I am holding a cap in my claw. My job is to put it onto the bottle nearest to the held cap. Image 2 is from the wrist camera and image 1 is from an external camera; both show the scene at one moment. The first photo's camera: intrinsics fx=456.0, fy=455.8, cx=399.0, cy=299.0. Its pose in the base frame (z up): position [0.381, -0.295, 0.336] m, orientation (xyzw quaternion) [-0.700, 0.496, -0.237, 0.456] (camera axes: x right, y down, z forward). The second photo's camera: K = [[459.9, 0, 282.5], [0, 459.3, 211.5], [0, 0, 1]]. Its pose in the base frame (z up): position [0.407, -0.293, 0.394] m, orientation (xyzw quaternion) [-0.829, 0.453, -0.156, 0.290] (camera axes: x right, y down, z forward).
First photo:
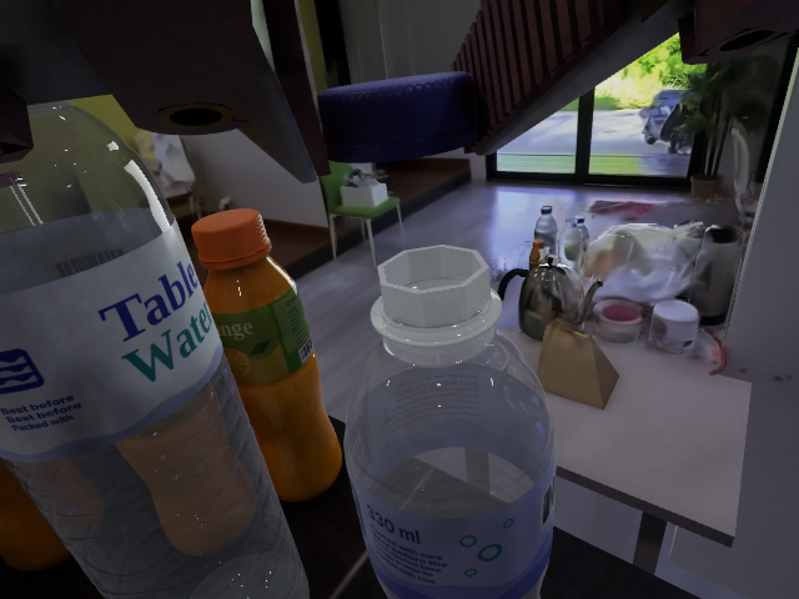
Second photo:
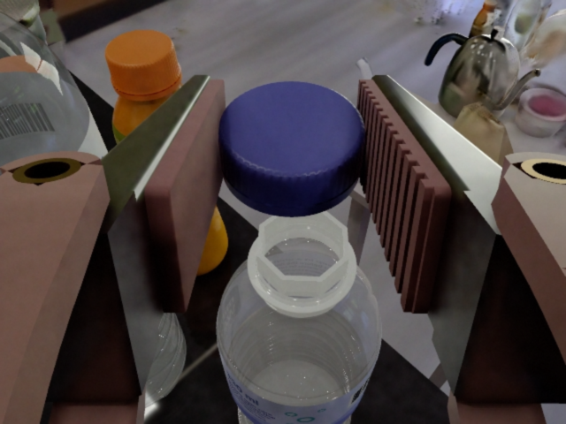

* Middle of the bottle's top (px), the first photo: [431, 266]
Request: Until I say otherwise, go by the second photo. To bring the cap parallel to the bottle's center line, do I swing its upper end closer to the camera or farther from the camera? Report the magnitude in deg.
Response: Closer, 0.6°
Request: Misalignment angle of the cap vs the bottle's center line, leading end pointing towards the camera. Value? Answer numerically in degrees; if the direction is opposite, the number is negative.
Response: 0.6
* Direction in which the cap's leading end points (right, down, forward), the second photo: [0.00, 0.63, 0.78]
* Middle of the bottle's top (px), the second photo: [302, 241]
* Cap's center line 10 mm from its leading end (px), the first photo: [394, 92]
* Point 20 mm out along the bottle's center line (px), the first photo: [422, 179]
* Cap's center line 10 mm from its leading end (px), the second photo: [291, 129]
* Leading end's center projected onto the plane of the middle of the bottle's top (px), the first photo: [414, 264]
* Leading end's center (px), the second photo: [290, 163]
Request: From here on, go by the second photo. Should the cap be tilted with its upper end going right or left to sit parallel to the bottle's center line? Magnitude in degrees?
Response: Left, 0.2°
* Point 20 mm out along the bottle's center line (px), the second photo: [305, 192]
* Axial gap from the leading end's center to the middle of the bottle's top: 26.9 mm
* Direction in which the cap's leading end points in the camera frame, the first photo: [0.12, 0.88, 0.46]
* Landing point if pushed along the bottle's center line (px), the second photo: [290, 232]
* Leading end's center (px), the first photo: [400, 145]
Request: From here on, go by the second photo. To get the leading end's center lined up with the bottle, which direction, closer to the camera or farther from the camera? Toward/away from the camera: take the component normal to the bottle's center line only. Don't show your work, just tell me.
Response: Closer
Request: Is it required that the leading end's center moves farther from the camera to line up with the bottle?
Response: No
